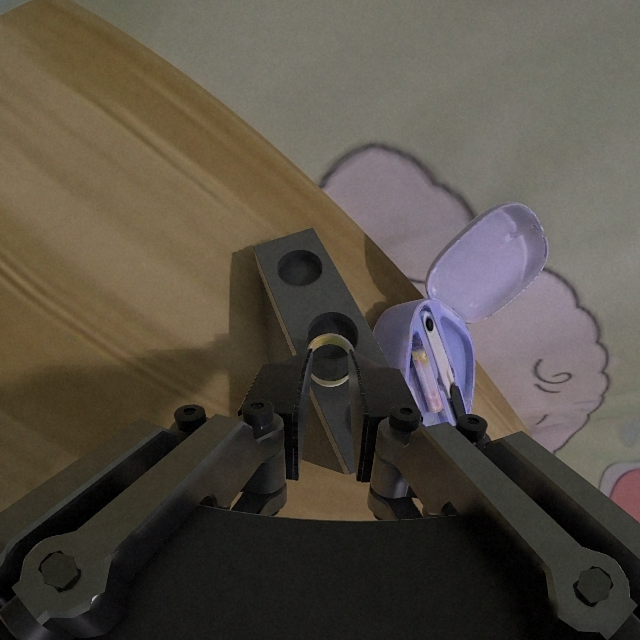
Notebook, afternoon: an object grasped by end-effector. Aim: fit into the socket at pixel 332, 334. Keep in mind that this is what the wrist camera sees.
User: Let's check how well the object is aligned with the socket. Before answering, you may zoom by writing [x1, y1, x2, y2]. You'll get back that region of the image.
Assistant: [240, 270, 430, 460]
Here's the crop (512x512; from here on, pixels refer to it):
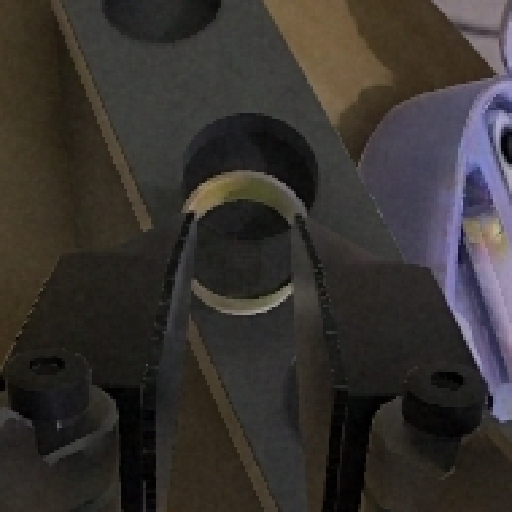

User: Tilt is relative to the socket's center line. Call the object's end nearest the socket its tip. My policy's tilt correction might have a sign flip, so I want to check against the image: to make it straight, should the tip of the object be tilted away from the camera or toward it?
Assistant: The tip should be tilted toward the camera.

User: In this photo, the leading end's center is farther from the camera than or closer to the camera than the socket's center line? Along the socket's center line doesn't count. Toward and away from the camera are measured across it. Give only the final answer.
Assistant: closer

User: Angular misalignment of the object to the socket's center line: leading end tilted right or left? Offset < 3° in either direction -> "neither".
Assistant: neither
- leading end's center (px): (242, 253)
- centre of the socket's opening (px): (249, 174)
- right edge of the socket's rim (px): (319, 181)
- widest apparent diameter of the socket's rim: 140 px
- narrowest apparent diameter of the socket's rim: 126 px
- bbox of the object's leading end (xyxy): [180, 195, 304, 314]
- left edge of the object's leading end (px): (180, 247)
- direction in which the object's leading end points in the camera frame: [0.01, 0.39, 0.92]
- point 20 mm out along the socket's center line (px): (255, 117)
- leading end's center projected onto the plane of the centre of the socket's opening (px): (241, 263)
